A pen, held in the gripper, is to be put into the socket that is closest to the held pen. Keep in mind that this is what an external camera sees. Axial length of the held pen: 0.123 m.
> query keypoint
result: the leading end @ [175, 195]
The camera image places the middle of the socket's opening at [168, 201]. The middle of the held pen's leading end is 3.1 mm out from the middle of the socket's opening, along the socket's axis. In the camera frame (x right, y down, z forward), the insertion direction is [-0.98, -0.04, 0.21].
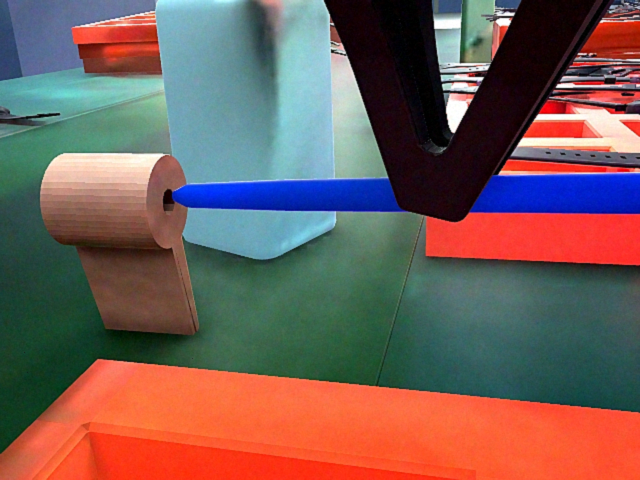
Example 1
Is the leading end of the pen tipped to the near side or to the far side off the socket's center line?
Far side

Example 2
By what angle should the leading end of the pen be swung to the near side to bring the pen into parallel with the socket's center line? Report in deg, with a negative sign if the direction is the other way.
18

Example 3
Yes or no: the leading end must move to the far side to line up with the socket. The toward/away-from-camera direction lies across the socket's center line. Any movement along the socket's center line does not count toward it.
Yes

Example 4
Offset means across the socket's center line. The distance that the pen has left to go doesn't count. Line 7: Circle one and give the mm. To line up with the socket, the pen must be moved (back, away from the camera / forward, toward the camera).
Back, away from the camera, 2 mm

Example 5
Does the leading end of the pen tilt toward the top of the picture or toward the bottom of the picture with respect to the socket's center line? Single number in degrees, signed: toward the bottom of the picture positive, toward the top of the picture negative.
1

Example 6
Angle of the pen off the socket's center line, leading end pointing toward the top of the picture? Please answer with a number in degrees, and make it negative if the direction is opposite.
-1
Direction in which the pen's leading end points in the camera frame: [-0.86, -0.03, 0.50]
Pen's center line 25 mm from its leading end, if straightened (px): [262, 197]
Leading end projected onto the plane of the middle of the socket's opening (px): [165, 195]
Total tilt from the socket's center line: 18°
